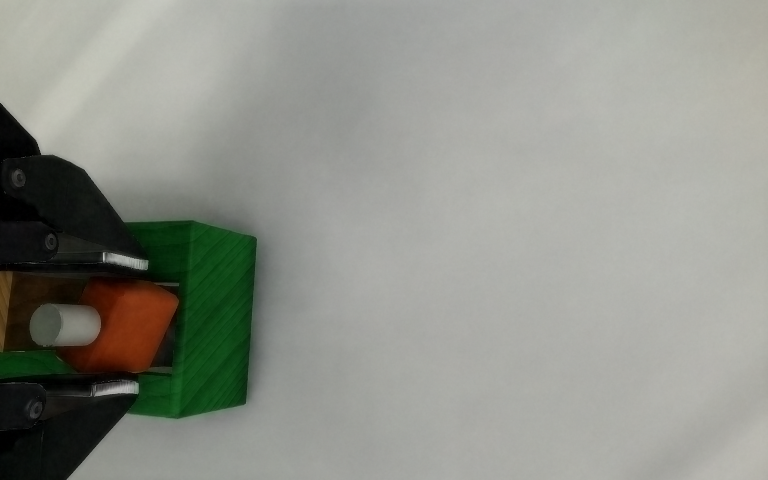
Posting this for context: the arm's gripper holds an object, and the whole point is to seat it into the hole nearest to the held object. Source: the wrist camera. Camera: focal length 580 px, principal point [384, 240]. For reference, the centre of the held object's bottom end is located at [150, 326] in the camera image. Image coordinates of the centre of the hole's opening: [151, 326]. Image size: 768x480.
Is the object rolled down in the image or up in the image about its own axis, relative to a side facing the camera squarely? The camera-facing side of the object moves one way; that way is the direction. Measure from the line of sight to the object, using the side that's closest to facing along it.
Down
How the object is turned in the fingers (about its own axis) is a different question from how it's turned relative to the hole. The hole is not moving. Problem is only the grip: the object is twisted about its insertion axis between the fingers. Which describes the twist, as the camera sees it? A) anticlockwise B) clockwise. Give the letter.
B
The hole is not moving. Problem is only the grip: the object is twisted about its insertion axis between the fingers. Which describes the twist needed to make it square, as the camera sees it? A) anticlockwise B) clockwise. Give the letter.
A
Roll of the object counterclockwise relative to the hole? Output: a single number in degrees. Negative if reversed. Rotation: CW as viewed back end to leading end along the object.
-24
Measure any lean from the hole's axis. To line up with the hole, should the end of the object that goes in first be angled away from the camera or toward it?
toward
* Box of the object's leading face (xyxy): [117, 281, 183, 372]
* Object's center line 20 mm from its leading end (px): [97, 325]
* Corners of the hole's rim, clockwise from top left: [133, 280], [178, 281], [170, 374], [124, 371]
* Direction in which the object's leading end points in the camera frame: [0.30, 0.15, 0.94]
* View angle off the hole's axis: 41°
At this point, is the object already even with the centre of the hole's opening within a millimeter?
Yes
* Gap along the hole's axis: 0.6 mm
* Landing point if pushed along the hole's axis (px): [151, 326]
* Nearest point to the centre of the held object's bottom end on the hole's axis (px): [149, 326]
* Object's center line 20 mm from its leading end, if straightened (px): [94, 326]
